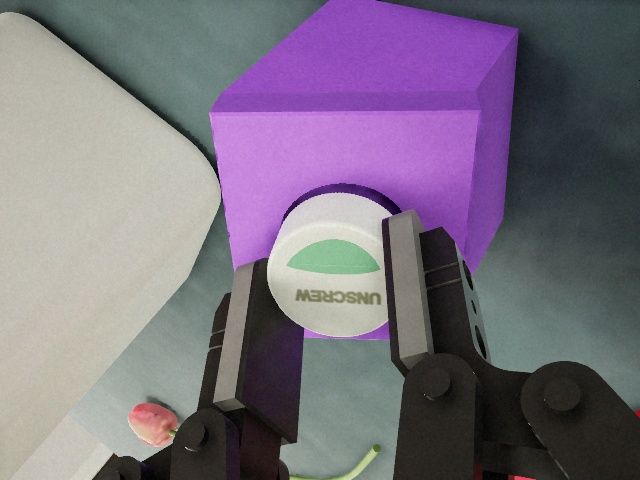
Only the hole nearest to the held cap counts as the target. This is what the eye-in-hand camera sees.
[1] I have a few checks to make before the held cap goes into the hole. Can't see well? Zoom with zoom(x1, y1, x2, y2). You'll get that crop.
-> zoom(220, 130, 500, 410)
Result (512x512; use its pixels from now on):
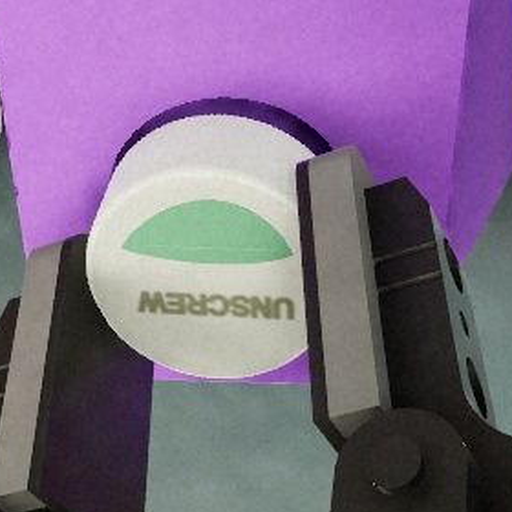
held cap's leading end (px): (224, 222)
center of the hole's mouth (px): (228, 204)
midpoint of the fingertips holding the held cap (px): (219, 279)
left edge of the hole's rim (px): (107, 191)
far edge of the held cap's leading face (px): (214, 317)
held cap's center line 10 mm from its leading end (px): (213, 264)
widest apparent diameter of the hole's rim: 243 px
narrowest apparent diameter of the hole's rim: 199 px
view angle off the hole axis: 35°
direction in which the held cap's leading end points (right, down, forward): [0.16, -0.51, 0.85]
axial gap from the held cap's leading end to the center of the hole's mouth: 4.0 mm
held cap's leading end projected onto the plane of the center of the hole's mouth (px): (226, 204)

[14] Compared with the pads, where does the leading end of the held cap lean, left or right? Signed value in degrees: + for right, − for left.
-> 0

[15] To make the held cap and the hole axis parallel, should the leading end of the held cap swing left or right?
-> left

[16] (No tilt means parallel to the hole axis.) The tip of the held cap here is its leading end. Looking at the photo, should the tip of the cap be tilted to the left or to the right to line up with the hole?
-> To the left.

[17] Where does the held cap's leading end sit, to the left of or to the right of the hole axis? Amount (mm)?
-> 0.3 mm left

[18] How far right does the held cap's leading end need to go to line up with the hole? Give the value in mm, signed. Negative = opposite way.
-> 0.3

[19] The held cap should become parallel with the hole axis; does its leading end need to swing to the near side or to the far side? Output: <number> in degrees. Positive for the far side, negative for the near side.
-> -3

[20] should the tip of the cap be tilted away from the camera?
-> no
